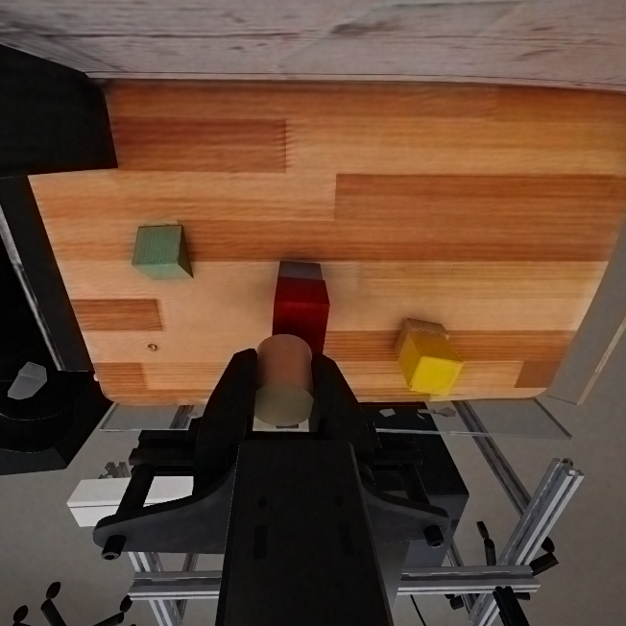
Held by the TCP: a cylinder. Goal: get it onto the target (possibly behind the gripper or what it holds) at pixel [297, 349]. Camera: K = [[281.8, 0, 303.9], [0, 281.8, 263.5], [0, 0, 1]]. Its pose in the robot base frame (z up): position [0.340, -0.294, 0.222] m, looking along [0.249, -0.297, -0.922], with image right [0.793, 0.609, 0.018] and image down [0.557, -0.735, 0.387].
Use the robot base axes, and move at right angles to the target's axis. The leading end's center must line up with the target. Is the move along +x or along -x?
+x
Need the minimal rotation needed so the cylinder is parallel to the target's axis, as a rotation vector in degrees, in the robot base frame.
[-5, -2, 0]
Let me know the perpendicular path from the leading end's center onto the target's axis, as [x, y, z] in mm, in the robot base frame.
[7.7, 1.3, 0.0]
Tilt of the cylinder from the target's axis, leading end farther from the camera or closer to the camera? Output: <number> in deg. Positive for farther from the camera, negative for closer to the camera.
-5.4
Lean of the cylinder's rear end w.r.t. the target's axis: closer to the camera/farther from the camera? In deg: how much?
Farther, 5.4°
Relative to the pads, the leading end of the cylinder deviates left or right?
Right
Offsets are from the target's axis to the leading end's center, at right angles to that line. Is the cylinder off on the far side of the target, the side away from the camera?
No
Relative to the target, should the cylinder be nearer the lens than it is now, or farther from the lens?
Farther
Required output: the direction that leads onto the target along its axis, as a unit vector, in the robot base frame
[0.00, 0.00, -1.00]
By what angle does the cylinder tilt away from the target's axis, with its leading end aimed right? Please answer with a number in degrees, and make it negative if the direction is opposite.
0.8
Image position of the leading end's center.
(283, 353)
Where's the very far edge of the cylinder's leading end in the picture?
(283, 373)
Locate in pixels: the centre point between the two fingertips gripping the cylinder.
(282, 367)
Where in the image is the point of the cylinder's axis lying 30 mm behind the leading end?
(279, 405)
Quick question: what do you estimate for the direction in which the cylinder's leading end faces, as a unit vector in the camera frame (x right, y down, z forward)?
[0.00, -0.47, 0.88]
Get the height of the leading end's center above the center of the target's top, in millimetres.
8.0 mm
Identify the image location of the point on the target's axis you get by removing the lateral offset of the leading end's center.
(297, 359)
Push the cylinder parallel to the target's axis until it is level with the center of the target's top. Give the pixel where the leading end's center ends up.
(284, 344)
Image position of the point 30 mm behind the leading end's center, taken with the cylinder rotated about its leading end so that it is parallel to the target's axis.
(280, 401)
